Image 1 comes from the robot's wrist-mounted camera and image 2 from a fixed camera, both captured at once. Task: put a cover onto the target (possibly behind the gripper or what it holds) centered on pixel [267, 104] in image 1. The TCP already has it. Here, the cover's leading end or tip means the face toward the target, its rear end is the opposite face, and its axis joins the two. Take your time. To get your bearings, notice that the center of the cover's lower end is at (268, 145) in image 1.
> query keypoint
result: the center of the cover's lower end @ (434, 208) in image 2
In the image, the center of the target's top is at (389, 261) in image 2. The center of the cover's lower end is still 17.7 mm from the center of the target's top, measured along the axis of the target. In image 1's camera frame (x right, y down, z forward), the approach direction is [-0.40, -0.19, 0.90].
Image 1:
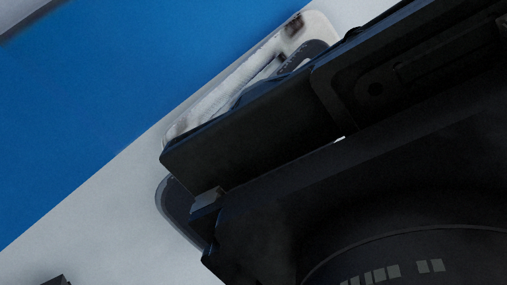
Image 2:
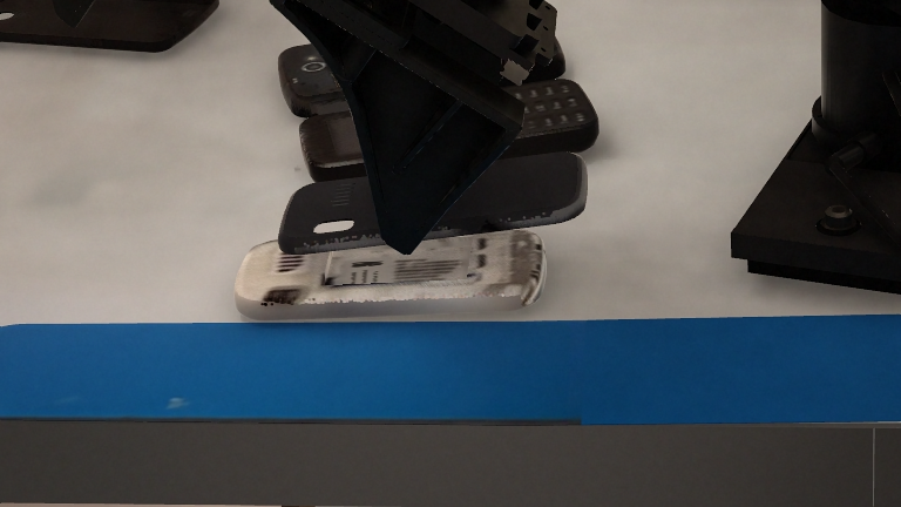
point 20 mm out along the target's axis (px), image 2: (384, 216)
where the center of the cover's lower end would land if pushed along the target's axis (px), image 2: (438, 248)

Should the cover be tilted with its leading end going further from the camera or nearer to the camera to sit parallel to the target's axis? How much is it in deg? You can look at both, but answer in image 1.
further, 3°

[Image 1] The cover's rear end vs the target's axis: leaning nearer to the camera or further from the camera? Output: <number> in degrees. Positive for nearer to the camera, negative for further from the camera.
-3

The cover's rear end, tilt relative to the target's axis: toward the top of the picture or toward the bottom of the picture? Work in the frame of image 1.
up

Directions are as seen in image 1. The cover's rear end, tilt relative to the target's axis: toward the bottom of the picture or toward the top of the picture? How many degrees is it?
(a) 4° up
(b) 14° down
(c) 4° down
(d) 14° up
a
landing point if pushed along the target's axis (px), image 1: (254, 139)
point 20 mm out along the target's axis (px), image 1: (285, 108)

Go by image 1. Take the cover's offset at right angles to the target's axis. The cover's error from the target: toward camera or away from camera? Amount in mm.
Toward camera, 1.1 mm.

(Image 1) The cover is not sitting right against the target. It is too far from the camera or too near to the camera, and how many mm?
Too near to the camera, by 1.1 mm.

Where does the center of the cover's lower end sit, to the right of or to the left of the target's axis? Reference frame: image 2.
right

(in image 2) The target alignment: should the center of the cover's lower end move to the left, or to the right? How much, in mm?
left, 19.4 mm

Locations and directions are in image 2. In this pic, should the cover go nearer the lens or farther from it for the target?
Nearer
